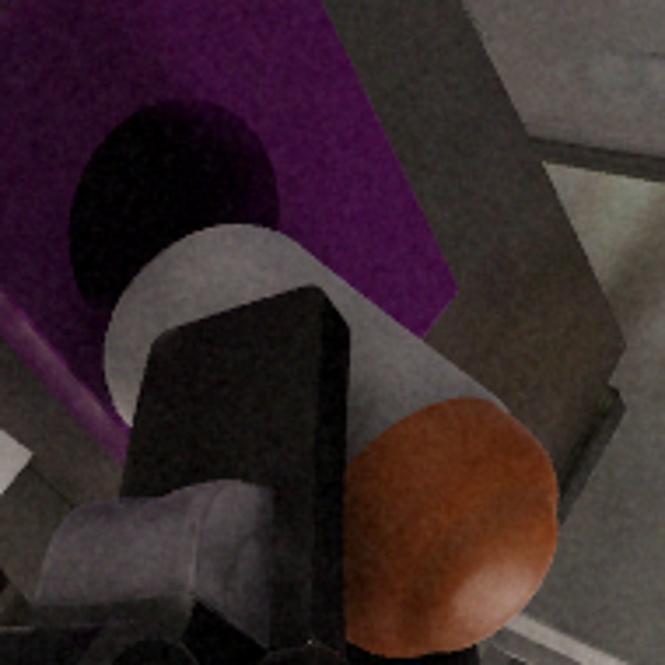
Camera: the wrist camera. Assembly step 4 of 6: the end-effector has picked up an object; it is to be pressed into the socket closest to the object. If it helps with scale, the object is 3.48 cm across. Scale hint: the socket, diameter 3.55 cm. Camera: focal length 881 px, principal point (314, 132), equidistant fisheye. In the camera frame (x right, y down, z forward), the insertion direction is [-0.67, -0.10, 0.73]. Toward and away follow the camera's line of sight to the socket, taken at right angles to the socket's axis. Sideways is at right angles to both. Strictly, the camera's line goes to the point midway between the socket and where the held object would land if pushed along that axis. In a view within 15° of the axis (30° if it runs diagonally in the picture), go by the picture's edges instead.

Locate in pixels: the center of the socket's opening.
(181, 225)
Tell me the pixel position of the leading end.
(211, 331)
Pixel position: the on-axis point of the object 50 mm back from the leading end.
(439, 537)
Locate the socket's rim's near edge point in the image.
(79, 178)
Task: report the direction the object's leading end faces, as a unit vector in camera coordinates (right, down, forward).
[-0.55, -0.26, 0.80]
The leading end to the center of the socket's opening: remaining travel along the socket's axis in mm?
3.8 mm
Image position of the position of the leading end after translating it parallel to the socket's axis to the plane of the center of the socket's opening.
(195, 324)
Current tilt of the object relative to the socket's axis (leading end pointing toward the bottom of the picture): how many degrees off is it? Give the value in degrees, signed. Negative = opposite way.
-12
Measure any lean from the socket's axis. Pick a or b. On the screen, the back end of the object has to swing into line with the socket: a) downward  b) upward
b
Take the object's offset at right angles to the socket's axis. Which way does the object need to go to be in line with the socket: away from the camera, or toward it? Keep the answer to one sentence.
It needs to go toward the camera.
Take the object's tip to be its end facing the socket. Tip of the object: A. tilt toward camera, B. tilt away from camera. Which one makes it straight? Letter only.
A
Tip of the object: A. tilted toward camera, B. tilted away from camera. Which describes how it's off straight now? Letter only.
B
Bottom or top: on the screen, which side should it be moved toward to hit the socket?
top
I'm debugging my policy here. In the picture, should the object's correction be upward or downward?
Upward
